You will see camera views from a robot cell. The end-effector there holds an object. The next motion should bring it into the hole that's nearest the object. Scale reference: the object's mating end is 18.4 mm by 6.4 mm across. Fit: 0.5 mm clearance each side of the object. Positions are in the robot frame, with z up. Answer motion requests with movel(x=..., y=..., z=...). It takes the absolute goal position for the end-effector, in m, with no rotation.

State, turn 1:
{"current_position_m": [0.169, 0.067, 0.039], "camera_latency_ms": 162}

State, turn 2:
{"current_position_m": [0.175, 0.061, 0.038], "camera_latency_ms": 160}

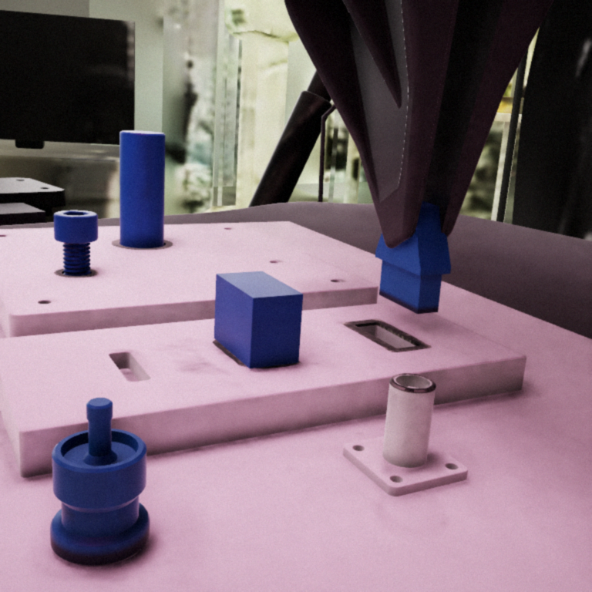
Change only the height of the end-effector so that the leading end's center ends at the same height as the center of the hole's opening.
movel(x=0.175, y=0.061, z=0.032)
